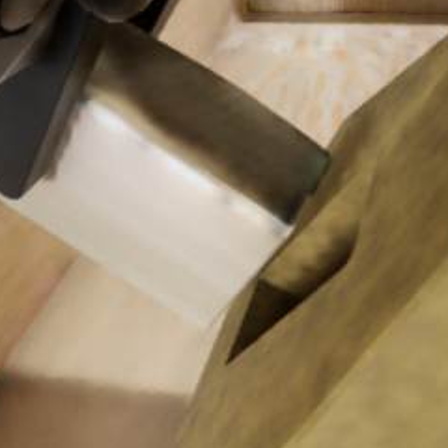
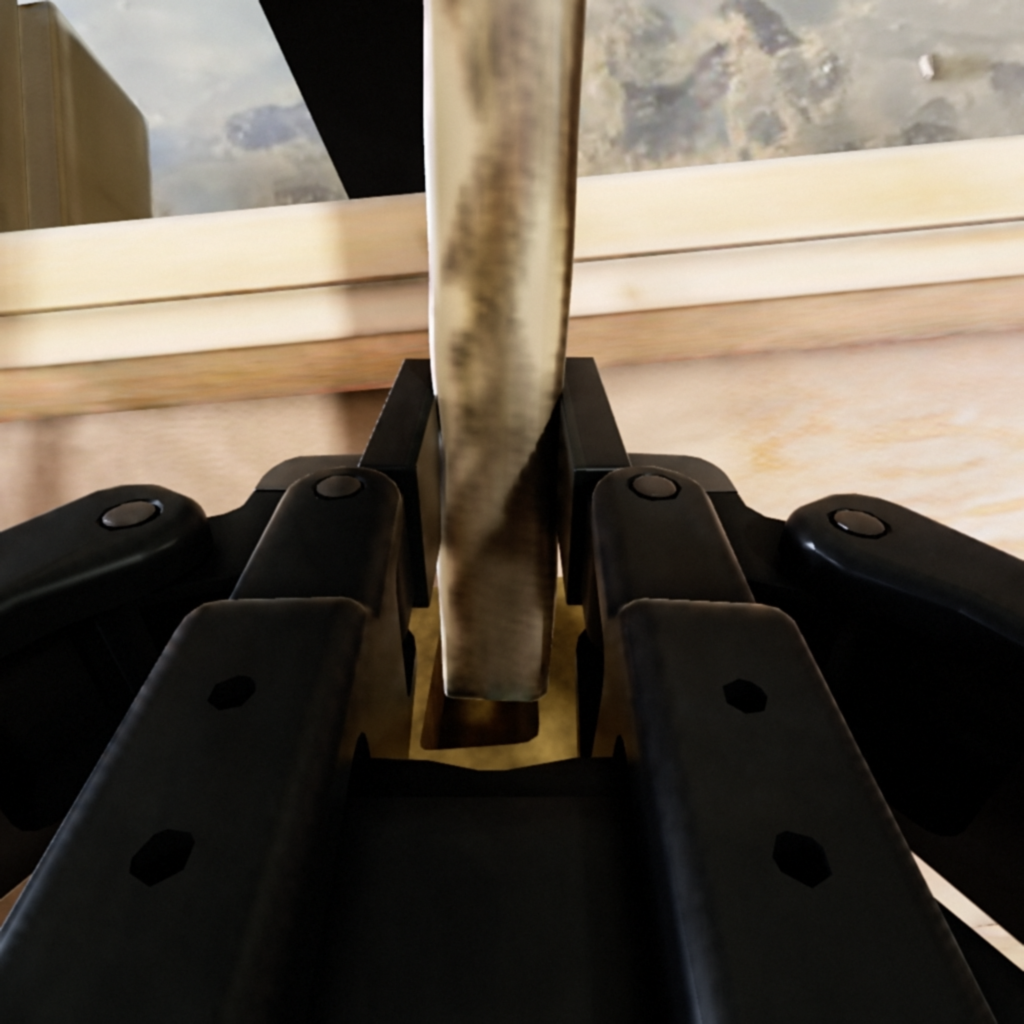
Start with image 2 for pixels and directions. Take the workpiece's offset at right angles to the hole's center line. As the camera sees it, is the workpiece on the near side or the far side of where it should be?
the far side
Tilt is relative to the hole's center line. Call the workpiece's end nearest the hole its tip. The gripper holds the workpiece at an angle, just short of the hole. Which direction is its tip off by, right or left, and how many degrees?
Left, 7 degrees
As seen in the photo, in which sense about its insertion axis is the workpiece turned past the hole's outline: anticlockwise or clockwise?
clockwise
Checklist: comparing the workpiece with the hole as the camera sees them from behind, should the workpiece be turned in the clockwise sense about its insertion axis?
No
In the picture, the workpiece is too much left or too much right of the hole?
Too much right
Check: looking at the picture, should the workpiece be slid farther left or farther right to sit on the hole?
Farther left
